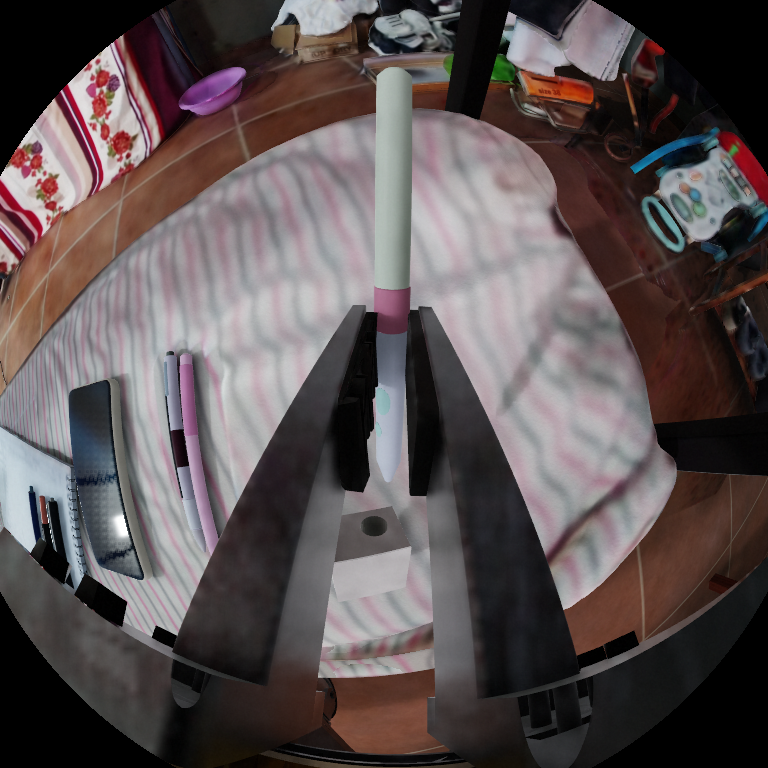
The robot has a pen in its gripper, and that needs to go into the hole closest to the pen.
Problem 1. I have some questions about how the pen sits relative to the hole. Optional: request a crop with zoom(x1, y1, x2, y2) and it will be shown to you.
zoom(340, 410, 500, 570)
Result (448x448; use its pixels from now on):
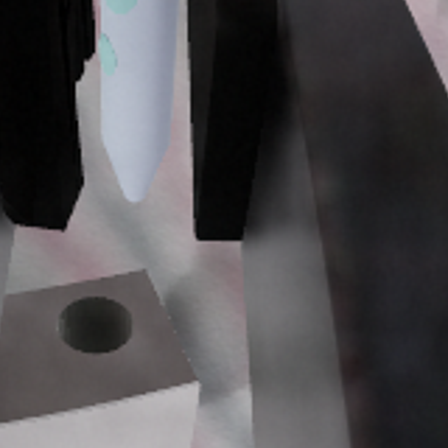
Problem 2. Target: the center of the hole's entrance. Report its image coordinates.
[95, 324]
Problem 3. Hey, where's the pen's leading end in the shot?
[135, 194]
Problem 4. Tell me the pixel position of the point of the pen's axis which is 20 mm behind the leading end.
[137, 91]
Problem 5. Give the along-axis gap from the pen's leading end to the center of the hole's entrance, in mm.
21.9 mm
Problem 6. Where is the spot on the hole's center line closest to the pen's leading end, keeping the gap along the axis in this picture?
[95, 221]
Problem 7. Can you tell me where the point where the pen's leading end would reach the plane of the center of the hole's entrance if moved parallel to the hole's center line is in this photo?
[131, 297]
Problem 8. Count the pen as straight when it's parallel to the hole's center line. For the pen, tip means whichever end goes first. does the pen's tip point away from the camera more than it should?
yes
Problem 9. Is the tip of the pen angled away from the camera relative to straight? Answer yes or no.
yes
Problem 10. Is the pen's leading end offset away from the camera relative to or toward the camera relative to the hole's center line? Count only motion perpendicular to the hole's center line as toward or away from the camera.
away
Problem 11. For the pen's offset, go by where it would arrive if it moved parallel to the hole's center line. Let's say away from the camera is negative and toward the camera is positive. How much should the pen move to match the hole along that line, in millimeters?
+5.9 mm
